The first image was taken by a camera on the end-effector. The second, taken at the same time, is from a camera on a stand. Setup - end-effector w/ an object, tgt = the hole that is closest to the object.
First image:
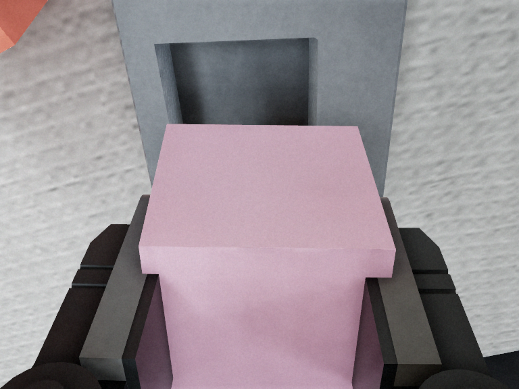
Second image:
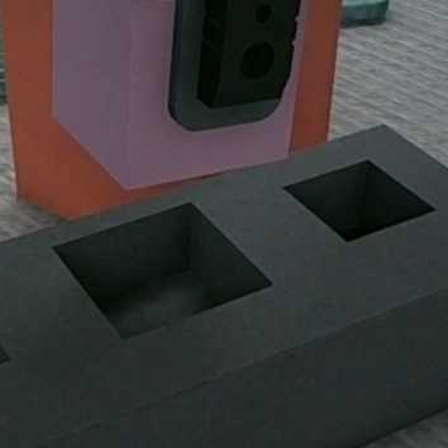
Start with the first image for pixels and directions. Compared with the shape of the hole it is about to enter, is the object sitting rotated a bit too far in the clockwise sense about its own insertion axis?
Yes
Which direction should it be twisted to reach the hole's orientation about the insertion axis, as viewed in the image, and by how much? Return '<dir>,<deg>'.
counterclockwise,2
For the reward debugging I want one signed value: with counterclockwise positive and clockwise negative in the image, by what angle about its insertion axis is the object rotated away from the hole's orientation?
-2°
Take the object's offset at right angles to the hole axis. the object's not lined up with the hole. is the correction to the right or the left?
to the left
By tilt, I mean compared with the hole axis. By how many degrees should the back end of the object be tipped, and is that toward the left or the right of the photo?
3°, toward the right.
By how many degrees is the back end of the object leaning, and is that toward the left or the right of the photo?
3°, toward the left.
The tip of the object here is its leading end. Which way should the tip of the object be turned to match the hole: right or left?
Left
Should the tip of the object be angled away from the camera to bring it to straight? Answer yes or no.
no
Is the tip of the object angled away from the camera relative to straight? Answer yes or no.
yes
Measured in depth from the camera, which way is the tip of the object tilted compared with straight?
Away from the camera
